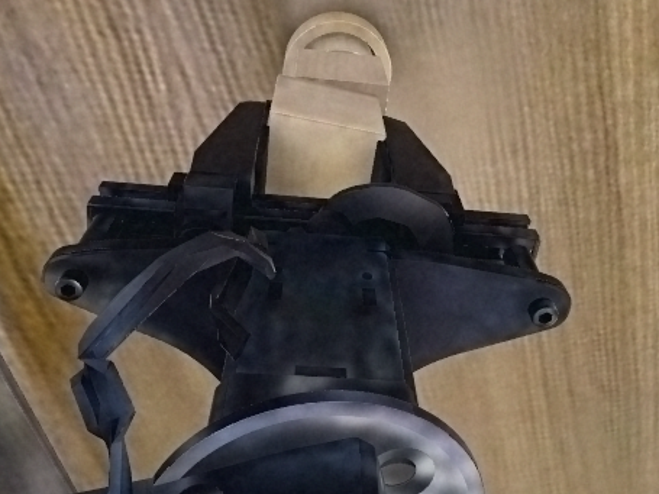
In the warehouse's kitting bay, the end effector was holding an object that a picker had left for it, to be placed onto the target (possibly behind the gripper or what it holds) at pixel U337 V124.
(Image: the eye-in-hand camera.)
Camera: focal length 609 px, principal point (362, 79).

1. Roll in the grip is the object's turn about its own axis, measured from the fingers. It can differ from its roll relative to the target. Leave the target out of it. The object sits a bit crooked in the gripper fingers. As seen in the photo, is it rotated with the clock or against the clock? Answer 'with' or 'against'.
with

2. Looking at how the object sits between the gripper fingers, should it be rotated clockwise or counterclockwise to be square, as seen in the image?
Counterclockwise

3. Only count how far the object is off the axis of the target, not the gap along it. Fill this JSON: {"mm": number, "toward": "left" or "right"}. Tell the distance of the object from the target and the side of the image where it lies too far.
{"mm": 6, "toward": "left"}

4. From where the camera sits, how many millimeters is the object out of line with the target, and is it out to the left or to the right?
6 mm, to the left

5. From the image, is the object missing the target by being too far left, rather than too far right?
Yes

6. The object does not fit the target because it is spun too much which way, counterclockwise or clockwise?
clockwise
